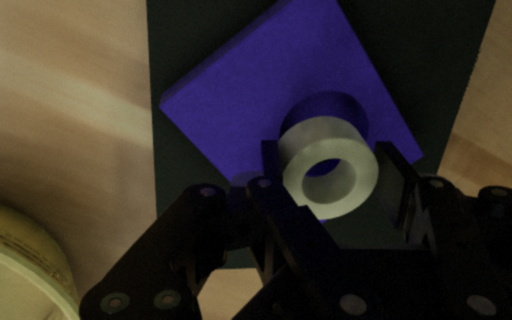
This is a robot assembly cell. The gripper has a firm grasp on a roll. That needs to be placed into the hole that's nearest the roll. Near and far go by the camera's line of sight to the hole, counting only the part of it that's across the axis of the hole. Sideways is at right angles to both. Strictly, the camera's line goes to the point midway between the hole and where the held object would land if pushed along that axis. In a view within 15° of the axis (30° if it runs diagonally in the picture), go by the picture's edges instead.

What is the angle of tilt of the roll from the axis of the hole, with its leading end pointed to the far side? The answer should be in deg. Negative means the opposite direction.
-5
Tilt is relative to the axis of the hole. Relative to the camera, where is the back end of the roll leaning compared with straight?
Away from the camera
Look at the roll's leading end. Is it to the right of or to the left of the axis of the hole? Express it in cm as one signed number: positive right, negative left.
-0.85
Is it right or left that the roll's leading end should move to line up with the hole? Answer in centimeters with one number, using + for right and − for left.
+0.85
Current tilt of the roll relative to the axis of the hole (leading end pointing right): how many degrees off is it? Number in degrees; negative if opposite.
+4
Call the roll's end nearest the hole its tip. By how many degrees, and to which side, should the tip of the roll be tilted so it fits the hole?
4° to the left
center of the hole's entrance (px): (324, 135)
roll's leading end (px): (317, 156)
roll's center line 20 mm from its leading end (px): (329, 182)
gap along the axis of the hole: 1.38 cm
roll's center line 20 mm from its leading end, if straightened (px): (331, 178)
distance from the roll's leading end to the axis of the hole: 0.86 cm
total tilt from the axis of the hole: 6 deg
